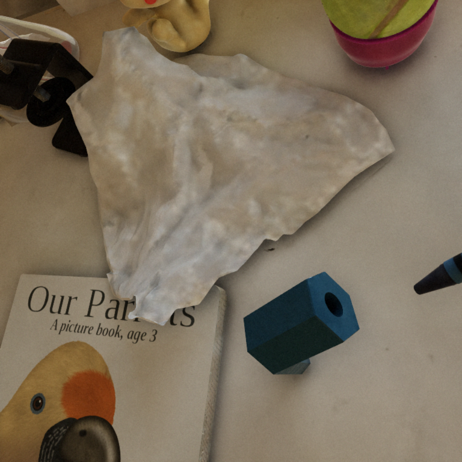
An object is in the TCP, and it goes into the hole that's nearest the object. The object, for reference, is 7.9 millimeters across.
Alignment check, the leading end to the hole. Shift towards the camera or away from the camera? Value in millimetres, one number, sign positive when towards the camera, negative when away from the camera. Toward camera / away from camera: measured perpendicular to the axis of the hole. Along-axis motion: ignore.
+0.8

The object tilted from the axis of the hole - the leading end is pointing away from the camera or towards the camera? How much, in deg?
1 deg towards

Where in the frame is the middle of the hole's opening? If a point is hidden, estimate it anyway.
(333, 304)

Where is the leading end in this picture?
(416, 290)

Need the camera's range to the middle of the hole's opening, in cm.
15.9 cm

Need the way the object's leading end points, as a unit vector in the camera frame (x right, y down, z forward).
[-0.62, 0.53, 0.58]

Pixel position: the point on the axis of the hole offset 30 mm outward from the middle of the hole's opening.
(403, 267)

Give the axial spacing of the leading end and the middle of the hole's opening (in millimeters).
29.2

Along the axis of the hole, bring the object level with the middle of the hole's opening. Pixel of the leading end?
(346, 324)
